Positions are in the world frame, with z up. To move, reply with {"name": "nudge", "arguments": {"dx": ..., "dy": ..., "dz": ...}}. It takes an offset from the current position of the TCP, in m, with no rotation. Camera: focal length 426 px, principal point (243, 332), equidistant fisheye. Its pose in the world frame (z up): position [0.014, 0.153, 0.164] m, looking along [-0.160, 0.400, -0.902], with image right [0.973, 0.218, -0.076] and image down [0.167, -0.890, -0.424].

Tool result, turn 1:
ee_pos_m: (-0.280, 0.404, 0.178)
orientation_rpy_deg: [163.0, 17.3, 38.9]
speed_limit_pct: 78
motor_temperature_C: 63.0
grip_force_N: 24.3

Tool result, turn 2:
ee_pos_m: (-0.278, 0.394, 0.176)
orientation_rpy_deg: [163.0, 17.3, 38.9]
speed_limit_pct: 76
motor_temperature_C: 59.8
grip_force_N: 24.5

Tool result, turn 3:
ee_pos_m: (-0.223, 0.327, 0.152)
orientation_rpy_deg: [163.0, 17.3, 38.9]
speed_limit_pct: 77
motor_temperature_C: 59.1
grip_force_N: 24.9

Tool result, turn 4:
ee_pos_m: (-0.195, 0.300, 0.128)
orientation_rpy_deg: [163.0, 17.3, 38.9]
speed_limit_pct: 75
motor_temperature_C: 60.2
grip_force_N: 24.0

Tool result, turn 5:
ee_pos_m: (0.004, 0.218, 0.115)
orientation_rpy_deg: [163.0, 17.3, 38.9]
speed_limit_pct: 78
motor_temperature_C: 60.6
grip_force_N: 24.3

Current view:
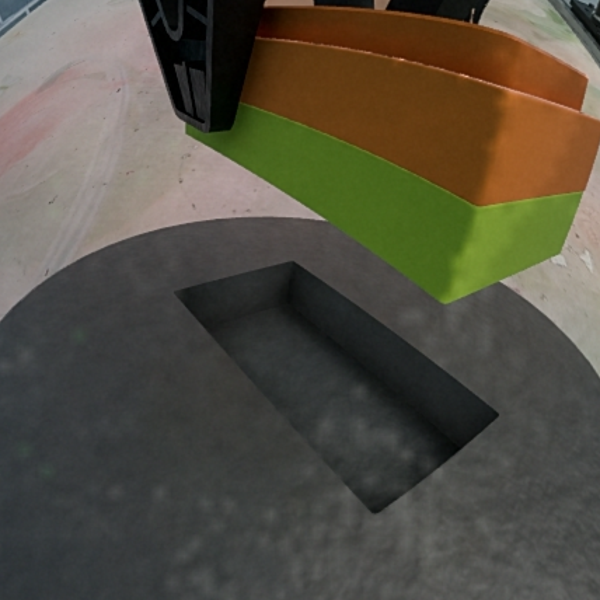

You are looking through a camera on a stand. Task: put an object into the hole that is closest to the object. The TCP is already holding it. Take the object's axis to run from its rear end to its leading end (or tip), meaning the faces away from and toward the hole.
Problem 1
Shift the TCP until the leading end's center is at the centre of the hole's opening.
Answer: {"name": "nudge", "arguments": {"dx": 0.000, "dy": -0.016, "dz": -0.033}}
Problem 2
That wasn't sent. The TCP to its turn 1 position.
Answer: {"name": "nudge", "arguments": {"dx": -0.284, "dy": 0.186, "dz": 0.063}}
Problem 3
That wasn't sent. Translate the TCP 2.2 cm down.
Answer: {"name": "nudge", "arguments": {"dx": 0.000, "dy": 0.000, "dz": -0.022}}
